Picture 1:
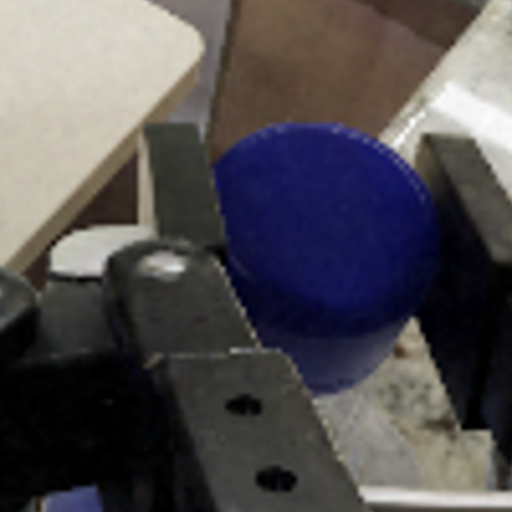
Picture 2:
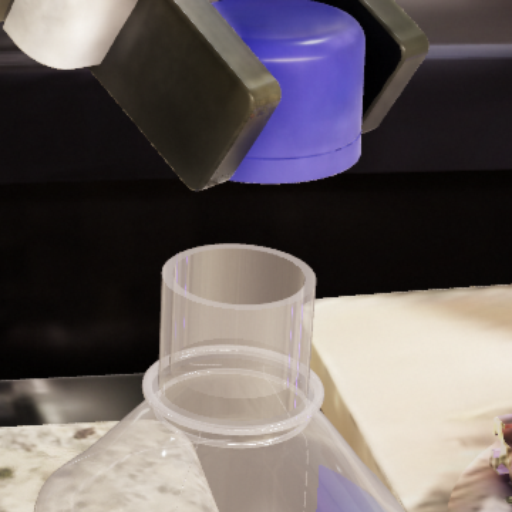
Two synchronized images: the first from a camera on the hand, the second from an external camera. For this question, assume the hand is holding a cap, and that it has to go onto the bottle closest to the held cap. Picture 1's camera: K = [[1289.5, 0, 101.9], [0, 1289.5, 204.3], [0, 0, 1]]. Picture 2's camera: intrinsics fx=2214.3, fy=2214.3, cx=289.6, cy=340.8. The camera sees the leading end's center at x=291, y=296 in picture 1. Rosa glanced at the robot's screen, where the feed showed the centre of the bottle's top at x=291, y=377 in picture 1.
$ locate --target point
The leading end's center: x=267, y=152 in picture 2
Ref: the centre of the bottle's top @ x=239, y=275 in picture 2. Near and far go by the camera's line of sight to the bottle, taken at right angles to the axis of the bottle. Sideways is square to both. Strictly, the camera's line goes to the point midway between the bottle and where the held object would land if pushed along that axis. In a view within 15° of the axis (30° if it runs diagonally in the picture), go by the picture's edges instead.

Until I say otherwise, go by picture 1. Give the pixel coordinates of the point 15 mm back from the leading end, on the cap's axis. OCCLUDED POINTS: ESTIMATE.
x=312, y=241
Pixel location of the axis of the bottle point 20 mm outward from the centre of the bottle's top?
x=317, y=309
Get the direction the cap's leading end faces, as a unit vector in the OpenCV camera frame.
[-0.05, 0.51, 0.86]
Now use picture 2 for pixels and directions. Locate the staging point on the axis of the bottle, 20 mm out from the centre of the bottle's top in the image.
x=245, y=162
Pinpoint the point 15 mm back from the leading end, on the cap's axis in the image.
x=268, y=61
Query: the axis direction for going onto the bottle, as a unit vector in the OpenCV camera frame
[-0.06, 0.89, 0.45]
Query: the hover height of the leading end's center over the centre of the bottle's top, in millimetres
21.1 mm
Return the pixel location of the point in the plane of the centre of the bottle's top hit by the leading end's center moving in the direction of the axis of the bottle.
x=259, y=272
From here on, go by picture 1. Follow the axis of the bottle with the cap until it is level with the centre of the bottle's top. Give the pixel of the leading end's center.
x=267, y=368
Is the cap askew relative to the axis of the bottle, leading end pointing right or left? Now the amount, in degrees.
left, 1°
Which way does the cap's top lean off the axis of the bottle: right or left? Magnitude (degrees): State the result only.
right, 1°
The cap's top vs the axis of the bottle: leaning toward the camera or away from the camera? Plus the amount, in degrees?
toward, 3°
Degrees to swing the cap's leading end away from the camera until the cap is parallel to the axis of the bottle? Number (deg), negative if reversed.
-3
